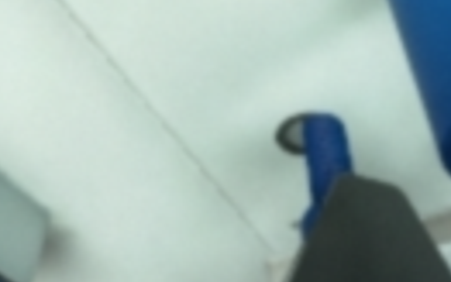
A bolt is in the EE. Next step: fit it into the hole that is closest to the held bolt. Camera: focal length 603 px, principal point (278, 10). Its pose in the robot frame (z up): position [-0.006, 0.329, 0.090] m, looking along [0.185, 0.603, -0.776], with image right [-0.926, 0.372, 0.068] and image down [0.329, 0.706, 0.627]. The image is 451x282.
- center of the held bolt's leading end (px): (323, 127)
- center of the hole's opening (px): (309, 134)
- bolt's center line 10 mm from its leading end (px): (330, 169)
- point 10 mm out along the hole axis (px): (314, 178)
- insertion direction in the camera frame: [-0.07, -0.63, 0.78]
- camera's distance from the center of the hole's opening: 12.0 cm
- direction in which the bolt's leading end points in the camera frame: [-0.06, -0.58, 0.81]
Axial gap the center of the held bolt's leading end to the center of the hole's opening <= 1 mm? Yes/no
yes
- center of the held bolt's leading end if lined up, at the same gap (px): (309, 137)
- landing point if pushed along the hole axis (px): (323, 124)
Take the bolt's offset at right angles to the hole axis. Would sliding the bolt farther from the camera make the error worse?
No
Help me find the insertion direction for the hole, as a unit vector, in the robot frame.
[0.00, 0.00, -1.00]
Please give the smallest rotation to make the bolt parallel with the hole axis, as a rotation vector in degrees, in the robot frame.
[-3, 1, 0]
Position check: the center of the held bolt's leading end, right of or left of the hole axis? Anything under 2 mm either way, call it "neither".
right
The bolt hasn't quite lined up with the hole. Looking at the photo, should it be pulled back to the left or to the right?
It should be pulled back to the left.
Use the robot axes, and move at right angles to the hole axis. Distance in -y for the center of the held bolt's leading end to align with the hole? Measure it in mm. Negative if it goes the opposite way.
-2
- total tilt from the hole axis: 3°
